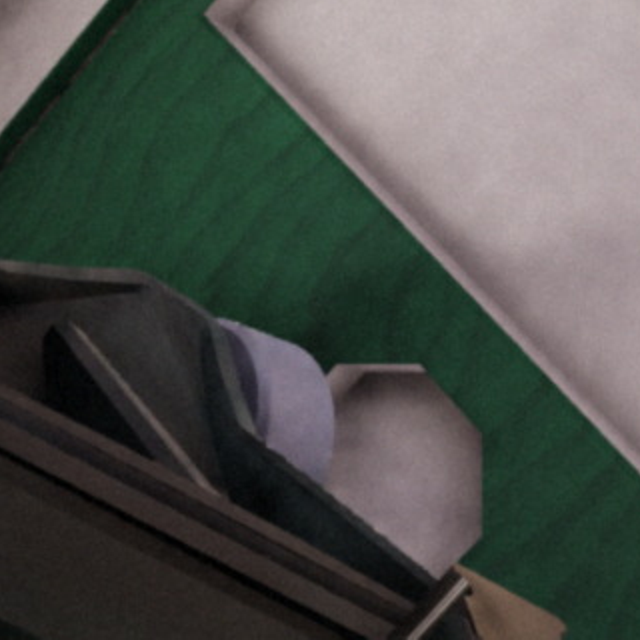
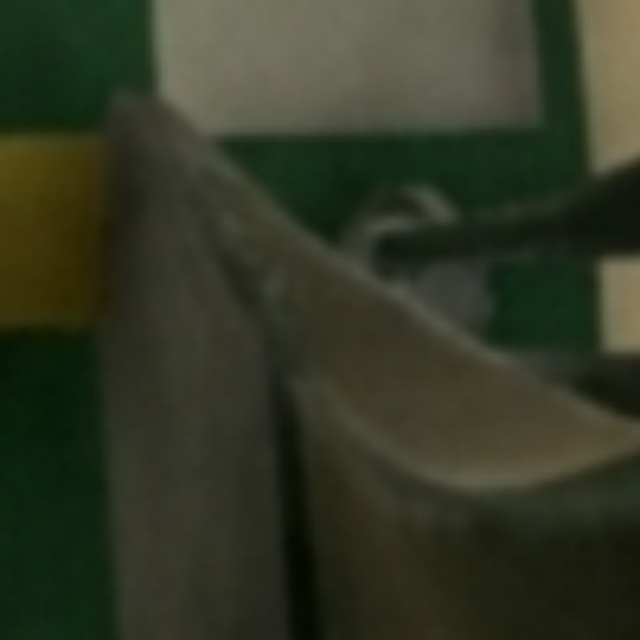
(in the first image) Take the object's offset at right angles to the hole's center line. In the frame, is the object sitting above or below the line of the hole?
Above
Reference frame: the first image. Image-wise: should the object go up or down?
Down
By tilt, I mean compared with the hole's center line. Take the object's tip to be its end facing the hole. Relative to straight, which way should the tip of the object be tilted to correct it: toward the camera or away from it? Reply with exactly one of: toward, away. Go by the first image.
away
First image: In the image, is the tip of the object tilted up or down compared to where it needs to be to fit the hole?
down
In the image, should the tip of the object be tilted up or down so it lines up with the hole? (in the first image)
up
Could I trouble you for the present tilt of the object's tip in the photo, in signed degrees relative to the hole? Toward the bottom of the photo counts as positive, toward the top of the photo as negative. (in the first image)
+7°
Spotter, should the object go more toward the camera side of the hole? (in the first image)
Yes
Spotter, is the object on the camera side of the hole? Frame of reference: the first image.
No
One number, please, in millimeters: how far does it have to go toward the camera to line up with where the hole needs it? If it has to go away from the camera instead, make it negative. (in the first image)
+9 mm
